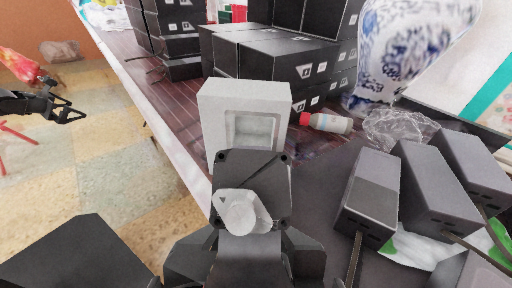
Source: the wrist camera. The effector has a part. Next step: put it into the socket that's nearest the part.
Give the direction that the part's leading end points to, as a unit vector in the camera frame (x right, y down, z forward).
[0.00, -0.71, 0.71]

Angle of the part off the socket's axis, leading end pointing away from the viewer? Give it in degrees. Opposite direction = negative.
-5

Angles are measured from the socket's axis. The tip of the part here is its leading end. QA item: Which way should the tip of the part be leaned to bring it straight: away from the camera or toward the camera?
The tip should be leaned 5° away from the camera.

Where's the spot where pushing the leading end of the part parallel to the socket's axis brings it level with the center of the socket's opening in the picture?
(251, 153)

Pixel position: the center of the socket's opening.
(251, 134)

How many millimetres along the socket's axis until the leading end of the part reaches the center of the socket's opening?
8.7 mm

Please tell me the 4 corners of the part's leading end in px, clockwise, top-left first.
(231, 144), (271, 145), (267, 169), (232, 168)

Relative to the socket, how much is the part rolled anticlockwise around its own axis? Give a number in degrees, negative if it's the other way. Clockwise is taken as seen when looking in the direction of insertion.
0

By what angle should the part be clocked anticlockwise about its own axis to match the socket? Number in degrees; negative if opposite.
0

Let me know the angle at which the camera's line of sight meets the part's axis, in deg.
49 degrees

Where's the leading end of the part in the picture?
(250, 157)

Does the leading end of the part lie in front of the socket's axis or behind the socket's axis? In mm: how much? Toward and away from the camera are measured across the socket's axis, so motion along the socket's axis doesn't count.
Behind, 33.0 mm

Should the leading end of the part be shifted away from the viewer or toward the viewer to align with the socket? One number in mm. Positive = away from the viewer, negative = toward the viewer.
-33.0

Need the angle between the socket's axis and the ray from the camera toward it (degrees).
37 degrees
